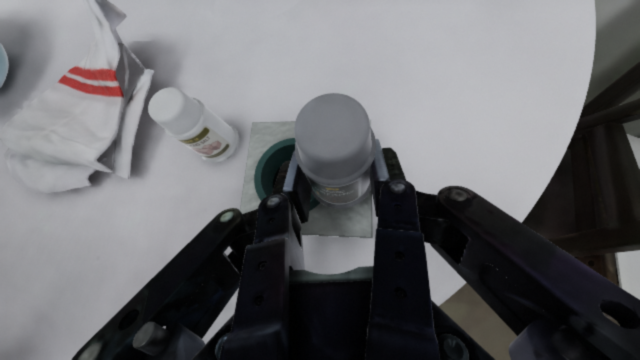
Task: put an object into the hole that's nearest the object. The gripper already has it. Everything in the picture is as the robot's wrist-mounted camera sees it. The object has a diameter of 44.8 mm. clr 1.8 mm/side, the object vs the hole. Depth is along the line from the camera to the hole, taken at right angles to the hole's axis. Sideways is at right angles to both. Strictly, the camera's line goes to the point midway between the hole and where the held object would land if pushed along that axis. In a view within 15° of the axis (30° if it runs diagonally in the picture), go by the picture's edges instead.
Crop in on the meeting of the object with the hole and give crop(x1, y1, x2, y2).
crop(170, 20, 460, 310)
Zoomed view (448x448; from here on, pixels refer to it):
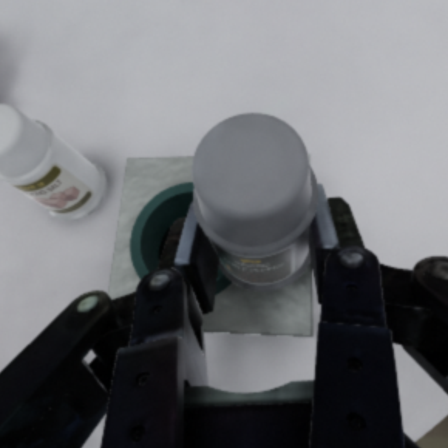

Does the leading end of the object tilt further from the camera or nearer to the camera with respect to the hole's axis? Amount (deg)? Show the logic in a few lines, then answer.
Leading end at (262, 241)
50 mm back along its center line: (254, 192)
If it were straight, that would be at (255, 195)
The difference has a component of 3.2 px further from the camera
At about 3.11 px/mm, that's 3.2 / 3.11 = 1.0 mm
Its upper end leans asin(1.0 / 50) = 1° that way, so its leading end points nearer to the camera
So: Nearer, 1 deg

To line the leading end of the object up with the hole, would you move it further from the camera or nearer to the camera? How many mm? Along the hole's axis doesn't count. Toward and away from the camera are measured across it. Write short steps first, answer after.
Leading end at (262, 241), hole at (189, 239)
Gap along the axis ≈ 5.8 mm
Pushed straight in, it lands at (263, 245)
Its miss has a component of 40.0 px nearer to the camera
Scale that way ≈ 2.04 px/mm
Offset = 40.0 / 2.04 = 19.6 mm
So: Further, 19.6 mm

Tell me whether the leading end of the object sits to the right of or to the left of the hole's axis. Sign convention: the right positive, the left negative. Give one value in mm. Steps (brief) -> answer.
Leading end at (262, 241), hole at (189, 239)
Gap along the axis ≈ 5.8 mm
Pushed straight in, it lands at (263, 245)
Its miss has a component of 62.4 px to the right
Scale that way ≈ 2.15 px/mm
Offset = 62.4 / 2.15 = 29.0 mm
So: 29.0
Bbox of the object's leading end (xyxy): [213, 195, 314, 292]
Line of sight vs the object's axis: 17 deg
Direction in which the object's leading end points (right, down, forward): [0.14, 0.28, 0.95]
